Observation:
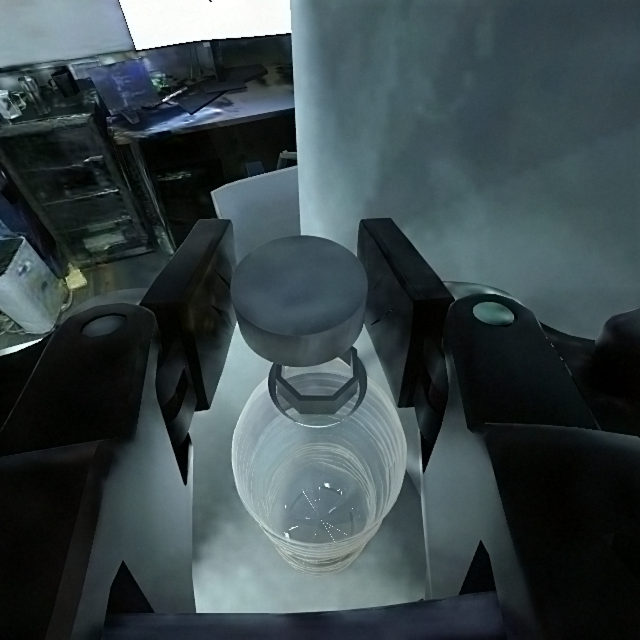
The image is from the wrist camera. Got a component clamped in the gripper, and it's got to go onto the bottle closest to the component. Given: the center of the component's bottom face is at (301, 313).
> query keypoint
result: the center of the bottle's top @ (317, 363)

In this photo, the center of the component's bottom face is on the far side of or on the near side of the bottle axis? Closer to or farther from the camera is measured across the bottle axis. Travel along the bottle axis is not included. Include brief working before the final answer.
Leading end at (301, 313), bottle at (317, 363)
Gap along the axis ≈ 18.3 mm
Pushed straight on, it lands at (304, 358)
Its miss has a component of 5.6 px to the far side
Scale that way ≈ 3.29 px/mm
Offset = 5.6 / 3.29 = 1.7 mm
Final answer: far side
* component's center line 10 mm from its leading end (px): (299, 282)
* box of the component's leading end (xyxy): [239, 269, 364, 368]
